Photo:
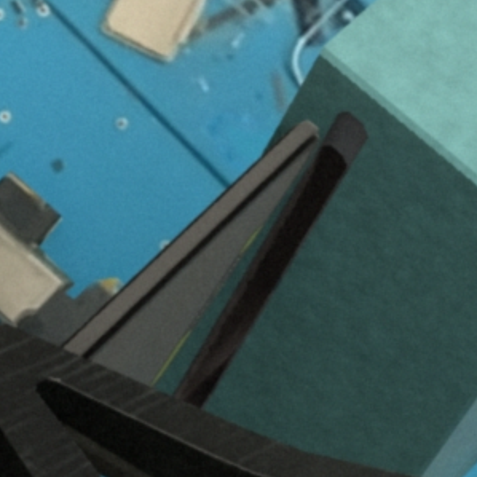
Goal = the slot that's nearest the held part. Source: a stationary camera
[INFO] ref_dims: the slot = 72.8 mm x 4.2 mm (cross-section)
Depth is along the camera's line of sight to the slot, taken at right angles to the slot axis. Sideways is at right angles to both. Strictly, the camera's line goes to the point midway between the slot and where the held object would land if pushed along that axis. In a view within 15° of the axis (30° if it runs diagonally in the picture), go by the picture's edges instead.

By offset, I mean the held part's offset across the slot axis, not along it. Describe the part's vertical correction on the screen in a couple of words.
Move it down
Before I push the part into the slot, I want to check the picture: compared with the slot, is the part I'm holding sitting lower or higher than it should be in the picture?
higher
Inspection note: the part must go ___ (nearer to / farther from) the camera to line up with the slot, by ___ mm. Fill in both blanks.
Farther from, 6.2 mm
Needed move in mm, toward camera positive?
-6.2 mm
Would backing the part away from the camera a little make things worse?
No
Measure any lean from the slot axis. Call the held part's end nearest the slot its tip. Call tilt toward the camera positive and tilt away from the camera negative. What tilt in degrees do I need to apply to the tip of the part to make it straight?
+15°
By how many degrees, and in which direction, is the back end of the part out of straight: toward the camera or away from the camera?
15°, toward the camera
